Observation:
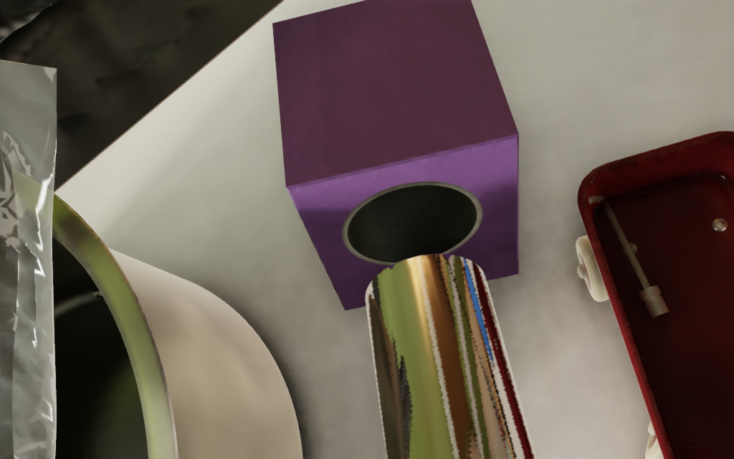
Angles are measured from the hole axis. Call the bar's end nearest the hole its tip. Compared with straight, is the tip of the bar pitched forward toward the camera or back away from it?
The tip is pitched back away from the camera.
